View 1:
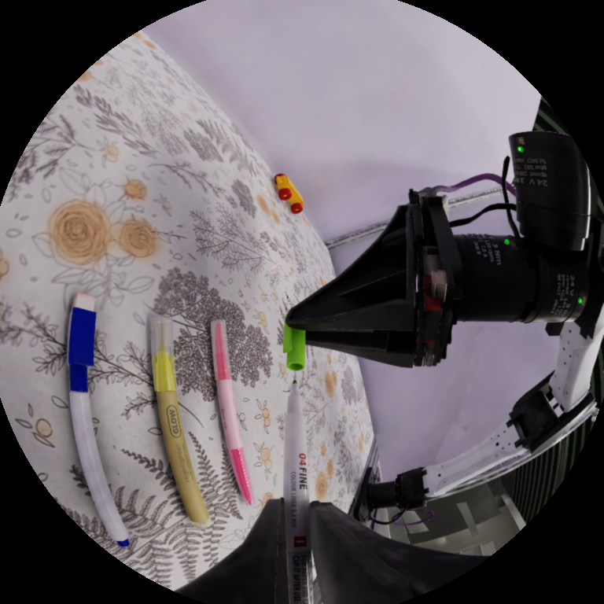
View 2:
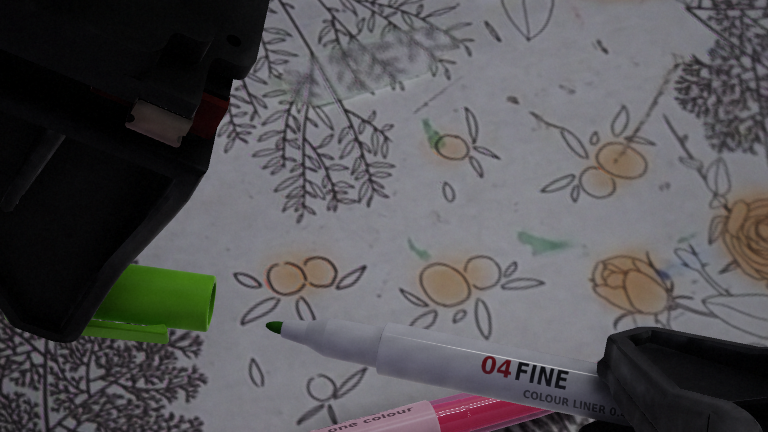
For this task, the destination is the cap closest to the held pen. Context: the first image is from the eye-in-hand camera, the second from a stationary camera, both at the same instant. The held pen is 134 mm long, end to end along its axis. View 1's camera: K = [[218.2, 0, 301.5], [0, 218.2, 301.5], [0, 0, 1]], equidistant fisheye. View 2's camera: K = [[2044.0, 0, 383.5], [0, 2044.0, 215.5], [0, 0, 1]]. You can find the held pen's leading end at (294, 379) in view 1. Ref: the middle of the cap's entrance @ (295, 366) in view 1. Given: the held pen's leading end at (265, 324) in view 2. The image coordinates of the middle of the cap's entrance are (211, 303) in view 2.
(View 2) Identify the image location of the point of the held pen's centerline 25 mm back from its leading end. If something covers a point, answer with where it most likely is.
(390, 350)

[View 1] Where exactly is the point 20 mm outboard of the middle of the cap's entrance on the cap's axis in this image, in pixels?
(294, 398)

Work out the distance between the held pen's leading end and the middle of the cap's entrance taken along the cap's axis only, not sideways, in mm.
11.4

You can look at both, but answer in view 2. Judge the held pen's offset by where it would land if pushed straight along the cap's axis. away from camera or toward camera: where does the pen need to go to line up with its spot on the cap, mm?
away from camera, 5.3 mm

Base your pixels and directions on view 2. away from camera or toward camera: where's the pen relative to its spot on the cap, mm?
toward camera, 5.3 mm

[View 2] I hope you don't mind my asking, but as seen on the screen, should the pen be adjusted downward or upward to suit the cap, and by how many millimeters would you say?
Upward, 2.6 mm

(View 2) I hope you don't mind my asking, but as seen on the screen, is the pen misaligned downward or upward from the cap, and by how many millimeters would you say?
Downward, 2.6 mm

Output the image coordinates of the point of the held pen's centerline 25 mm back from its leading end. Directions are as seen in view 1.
(295, 420)

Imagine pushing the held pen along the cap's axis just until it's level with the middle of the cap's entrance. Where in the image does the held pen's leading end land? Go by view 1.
(295, 361)

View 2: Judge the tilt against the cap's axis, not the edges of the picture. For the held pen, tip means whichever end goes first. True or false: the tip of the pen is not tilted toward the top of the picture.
False

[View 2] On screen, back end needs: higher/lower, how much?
Higher, 4°

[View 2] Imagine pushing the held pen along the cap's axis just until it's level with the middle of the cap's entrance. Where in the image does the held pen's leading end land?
(207, 317)

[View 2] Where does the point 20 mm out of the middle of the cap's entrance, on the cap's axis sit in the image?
(313, 317)

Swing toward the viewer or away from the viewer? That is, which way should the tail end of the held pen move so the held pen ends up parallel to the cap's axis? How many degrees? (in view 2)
12 degrees away

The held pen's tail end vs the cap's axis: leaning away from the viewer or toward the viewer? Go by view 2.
Toward
